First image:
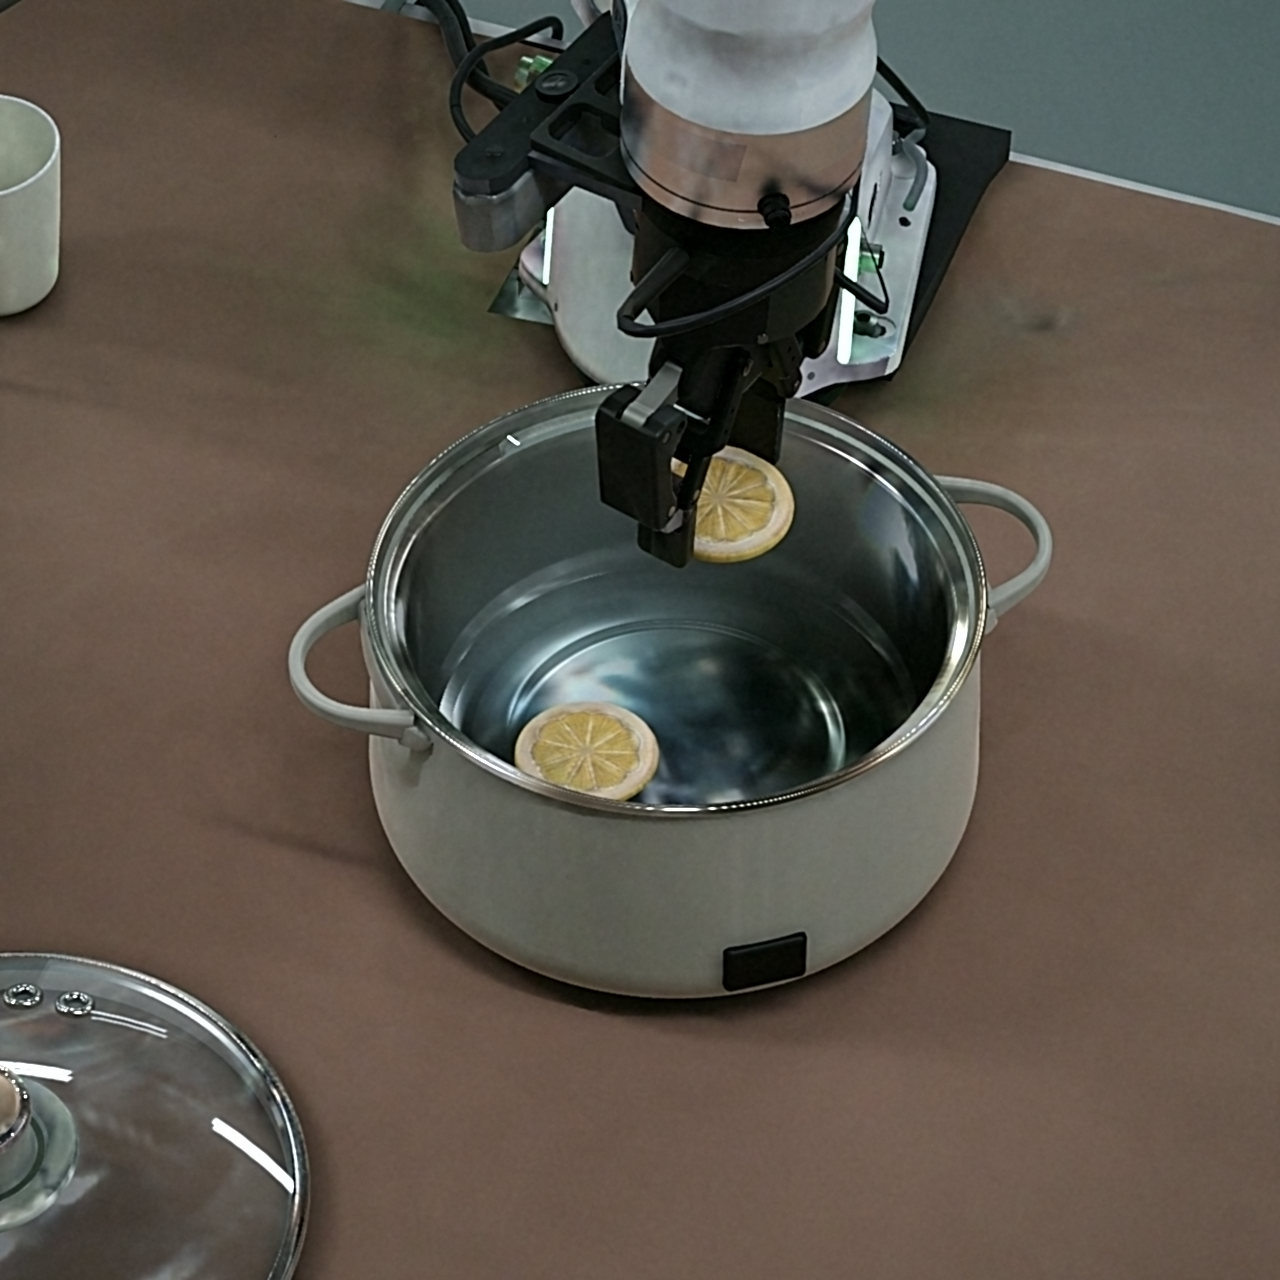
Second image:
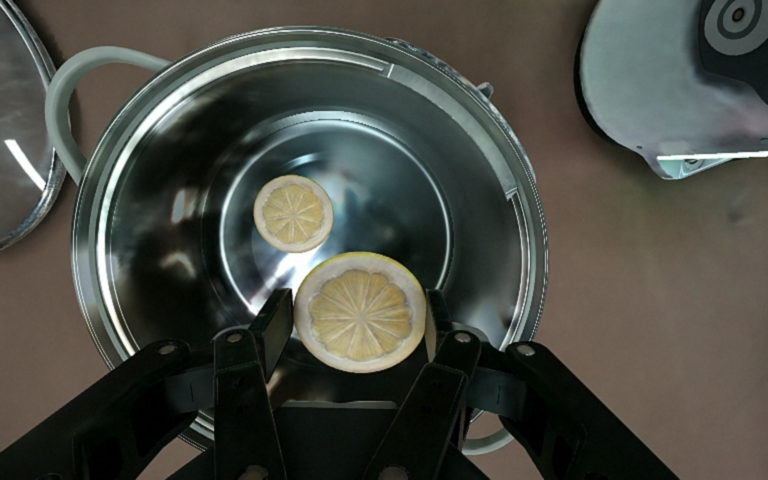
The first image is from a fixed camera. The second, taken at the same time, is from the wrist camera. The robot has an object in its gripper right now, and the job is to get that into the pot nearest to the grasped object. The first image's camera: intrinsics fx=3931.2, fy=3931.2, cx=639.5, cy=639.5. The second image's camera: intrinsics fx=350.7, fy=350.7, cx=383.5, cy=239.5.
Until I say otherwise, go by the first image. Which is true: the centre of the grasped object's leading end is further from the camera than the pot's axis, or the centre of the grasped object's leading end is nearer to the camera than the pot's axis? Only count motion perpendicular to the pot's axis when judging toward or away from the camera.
further
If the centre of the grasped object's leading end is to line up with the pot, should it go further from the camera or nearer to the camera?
nearer
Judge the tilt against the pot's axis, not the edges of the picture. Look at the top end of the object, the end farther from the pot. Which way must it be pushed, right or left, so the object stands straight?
Left
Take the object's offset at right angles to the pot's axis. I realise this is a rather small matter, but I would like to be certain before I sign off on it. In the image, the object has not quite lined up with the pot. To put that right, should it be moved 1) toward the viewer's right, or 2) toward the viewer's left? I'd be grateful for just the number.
2
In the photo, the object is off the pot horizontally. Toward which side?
The right side
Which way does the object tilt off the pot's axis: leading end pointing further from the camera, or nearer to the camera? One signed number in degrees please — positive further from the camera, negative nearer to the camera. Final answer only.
4
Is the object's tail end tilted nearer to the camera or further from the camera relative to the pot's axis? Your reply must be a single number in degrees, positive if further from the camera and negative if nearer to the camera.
-4
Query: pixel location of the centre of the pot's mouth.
[676, 603]
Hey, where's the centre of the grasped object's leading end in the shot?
[716, 506]
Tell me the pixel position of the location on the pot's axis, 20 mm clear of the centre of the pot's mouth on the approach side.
[676, 567]
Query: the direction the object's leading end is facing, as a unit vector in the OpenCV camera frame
[-0.06, 0.65, 0.75]
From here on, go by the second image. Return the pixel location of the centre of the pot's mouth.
[319, 279]
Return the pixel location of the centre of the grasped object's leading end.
[361, 312]
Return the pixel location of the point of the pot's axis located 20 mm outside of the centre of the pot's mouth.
[314, 293]
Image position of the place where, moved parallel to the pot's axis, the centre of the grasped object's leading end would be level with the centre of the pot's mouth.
[362, 285]
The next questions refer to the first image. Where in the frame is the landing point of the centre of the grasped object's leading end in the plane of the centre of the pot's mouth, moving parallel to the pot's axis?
[714, 572]
